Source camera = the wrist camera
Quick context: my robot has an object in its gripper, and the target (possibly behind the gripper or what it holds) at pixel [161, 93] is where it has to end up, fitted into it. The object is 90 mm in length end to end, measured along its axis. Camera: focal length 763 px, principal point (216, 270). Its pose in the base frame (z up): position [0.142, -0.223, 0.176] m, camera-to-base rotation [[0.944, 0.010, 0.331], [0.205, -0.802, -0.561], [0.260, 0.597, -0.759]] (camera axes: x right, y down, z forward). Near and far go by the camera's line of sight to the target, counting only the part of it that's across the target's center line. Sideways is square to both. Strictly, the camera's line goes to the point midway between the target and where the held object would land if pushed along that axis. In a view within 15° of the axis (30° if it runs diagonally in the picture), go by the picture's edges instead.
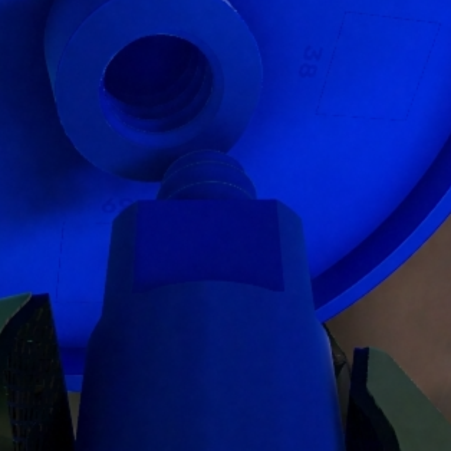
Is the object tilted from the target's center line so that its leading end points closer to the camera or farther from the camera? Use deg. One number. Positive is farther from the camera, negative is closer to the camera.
-4

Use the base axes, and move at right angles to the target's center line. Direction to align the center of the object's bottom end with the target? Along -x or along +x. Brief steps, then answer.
Move right ≈ -0.6 mm, along [0.83, 0.56, 0.00]
Move farther from the camera ≈ -20.8 mm, along [0.56, -0.83, 0.00]
x: -0.6 × 0.83 + -20.8 × 0.56 = -12.1 mm
So: -x

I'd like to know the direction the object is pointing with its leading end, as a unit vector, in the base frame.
[0.20, 0.21, -0.96]

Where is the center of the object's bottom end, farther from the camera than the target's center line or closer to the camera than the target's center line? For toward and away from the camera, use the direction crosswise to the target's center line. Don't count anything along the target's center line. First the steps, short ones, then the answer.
Leading end at (206, 177), target at (161, 93)
Gap along the axis ≈ 4.1 mm
Pushed straight in, it lands at (201, 168)
Its miss has a component of 84.6 px farther from the camera
Scale that way ≈ 4.07 px/mm
Offset = 84.6 / 4.07 = 20.8 mm
So: farther

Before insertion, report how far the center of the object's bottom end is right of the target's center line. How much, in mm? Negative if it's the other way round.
0.6

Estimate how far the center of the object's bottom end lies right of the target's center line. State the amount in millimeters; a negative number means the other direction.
0.6

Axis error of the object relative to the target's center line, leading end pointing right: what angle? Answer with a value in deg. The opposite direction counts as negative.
16

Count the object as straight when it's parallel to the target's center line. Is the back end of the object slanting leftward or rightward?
It slants leftward.
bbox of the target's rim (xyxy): [100, 32, 222, 148]
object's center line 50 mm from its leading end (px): (209, 363)
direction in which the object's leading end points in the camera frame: [-0.02, -0.74, 0.68]
